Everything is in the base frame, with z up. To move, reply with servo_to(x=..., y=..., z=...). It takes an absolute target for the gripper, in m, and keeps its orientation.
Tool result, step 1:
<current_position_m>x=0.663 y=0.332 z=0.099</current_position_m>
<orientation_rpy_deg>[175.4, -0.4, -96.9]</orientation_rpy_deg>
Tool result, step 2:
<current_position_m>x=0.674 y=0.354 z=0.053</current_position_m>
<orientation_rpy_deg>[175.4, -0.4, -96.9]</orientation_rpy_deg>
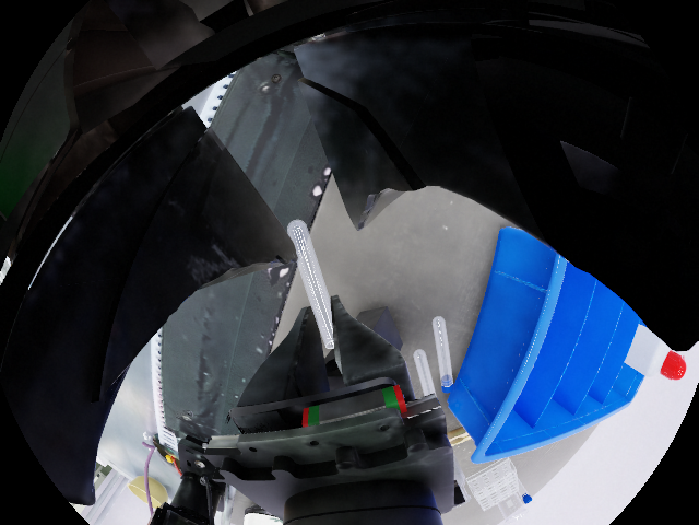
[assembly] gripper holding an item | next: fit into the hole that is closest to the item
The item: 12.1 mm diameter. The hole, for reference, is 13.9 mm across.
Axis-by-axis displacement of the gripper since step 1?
x=0.011 y=0.022 z=-0.046
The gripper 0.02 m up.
servo_to(x=0.674, y=0.354, z=0.073)
